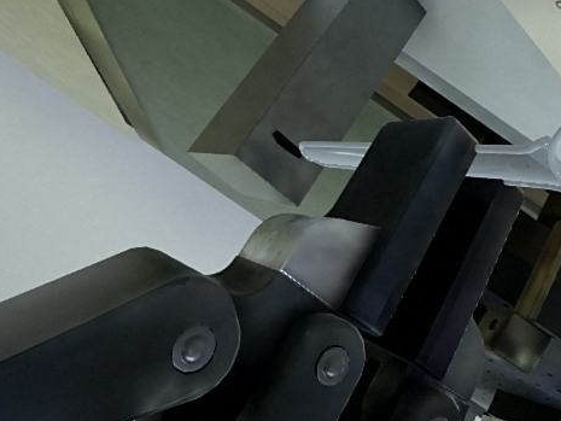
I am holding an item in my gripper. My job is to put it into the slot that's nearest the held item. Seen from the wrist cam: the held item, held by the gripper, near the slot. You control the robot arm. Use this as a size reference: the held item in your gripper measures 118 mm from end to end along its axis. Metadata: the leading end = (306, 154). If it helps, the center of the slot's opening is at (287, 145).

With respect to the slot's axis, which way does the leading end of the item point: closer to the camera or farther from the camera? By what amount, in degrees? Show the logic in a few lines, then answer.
Leading end at (306, 154)
50 mm back along its center line: (428, 160)
If it were straight, that would be at (426, 160)
The difference has a component of 1.9 px farther from the camera
At about 3.76 px/mm, that's 1.9 / 3.76 = 0.5 mm
Its back end leans asin(0.5 / 50) = 1° that way, so its leading end points closer to the camera
So: closer, 1°
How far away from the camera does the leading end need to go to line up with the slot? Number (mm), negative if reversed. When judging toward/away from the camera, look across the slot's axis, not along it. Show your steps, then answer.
Leading end at (306, 154), slot at (287, 145)
Gap along the axis ≈ 7.1 mm
Pushed straight in, it lands at (294, 154)
Its miss has a component of 7.0 px farther from the camera
Scale that way ≈ 3.1 px/mm
Offset = 7.0 / 3.1 = 2.3 mm
So: -2.3
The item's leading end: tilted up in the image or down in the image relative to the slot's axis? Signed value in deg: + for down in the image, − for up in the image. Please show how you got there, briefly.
Leading end at (306, 154)
50 mm back along its center line: (428, 160)
If it were straight, that would be at (426, 160)
The difference has a component of 0.5 px up in the image
At about 4.99 px/mm, that's 0.5 / 4.99 = 0.1 mm
Its back end leans asin(0.1 / 50) = 0° that way
So: 0
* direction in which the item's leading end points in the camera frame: [-0.56, 0.00, 0.83]
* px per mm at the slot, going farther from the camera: 3.1
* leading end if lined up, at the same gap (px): (299, 145)
